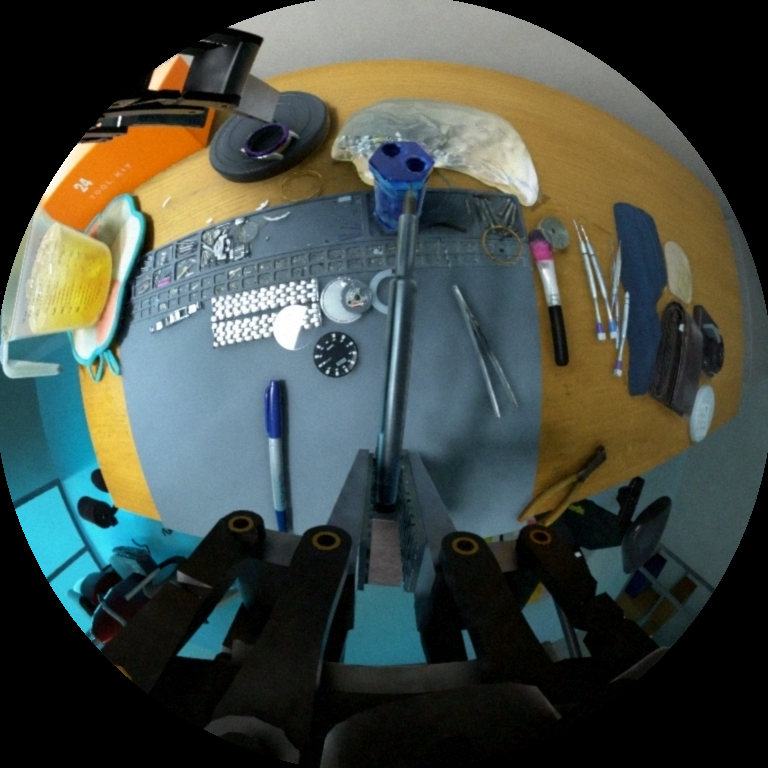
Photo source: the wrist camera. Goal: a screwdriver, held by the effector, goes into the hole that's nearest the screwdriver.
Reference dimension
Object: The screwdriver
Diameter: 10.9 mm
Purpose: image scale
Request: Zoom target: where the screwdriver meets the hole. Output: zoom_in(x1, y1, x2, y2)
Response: zoom_in(310, 430, 420, 540)
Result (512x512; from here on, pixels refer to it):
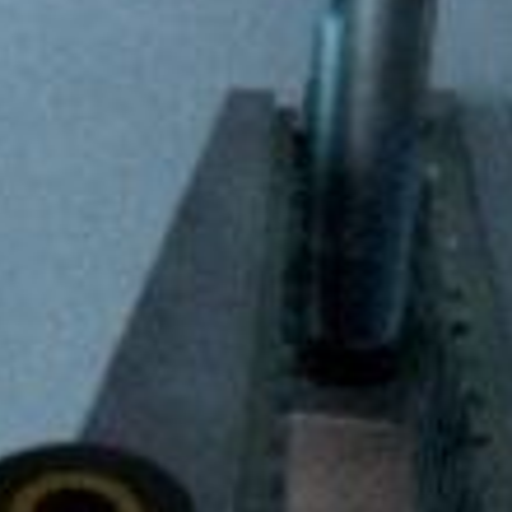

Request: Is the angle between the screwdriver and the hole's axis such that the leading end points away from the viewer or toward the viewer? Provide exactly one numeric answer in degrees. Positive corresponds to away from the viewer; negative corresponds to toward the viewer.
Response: +2

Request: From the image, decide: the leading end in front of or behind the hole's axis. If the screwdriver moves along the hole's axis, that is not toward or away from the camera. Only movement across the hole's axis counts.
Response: In front

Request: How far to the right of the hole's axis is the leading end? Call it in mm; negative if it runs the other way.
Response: -0.1
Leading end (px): (345, 321)
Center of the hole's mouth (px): (344, 349)
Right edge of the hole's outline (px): (411, 355)
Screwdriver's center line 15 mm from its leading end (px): (358, 193)
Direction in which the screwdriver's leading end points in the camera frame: [-0.08, 0.98, 0.18]
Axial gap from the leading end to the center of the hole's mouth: 4.7 mm
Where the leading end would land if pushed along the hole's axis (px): (342, 358)
